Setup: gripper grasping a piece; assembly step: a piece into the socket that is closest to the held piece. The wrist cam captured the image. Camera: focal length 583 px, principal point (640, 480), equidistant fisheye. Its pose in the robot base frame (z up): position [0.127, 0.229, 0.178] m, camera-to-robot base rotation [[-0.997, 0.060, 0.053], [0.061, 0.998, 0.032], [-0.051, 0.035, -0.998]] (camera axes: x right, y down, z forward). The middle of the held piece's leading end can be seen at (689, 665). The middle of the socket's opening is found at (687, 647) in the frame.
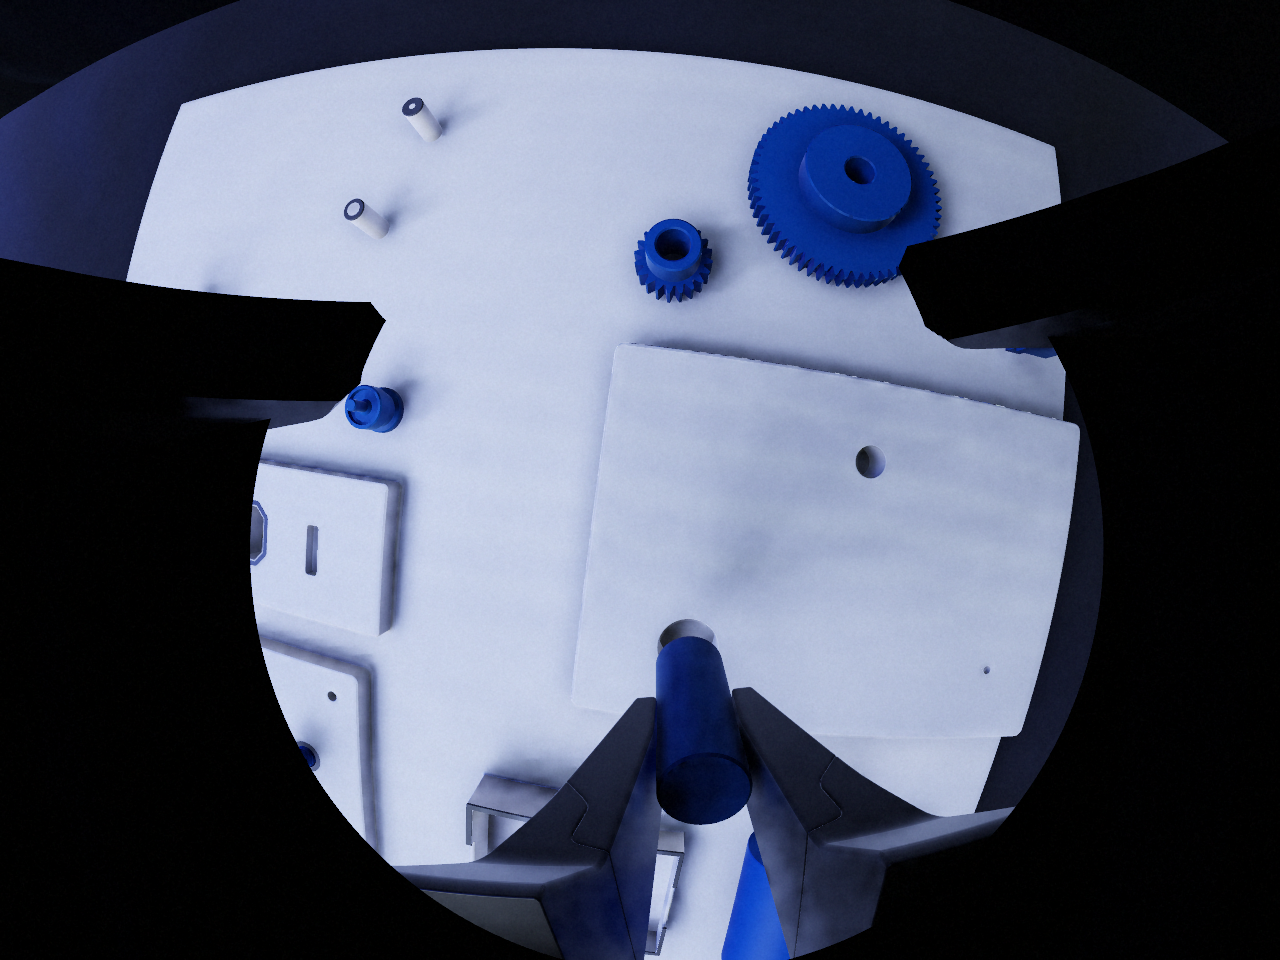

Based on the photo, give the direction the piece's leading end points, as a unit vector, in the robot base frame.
[0.02, -0.11, -0.99]

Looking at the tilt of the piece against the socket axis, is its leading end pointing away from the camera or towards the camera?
Towards

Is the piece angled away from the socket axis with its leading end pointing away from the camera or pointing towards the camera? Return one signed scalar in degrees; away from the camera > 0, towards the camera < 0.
-6

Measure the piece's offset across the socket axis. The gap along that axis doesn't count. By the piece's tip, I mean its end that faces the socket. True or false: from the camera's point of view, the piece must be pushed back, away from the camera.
True

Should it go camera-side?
No.

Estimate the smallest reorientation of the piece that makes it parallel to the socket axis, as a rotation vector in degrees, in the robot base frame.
[6, 1, 0]

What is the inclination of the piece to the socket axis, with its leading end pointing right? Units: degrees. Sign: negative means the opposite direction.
-1

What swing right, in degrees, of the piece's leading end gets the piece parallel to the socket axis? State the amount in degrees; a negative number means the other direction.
1

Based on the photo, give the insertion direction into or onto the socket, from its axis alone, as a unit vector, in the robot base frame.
[0.00, 0.00, -1.00]

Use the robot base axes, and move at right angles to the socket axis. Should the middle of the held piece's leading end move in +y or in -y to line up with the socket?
+y

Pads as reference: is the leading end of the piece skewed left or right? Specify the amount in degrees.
1 deg left
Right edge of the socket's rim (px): (717, 644)
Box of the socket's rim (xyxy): [657, 619, 717, 675]
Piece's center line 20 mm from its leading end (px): (694, 706)
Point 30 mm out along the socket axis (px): (691, 688)
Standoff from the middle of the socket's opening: 23.0 mm
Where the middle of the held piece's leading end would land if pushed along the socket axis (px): (686, 637)
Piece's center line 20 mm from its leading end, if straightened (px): (691, 698)
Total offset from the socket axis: 3.1 mm
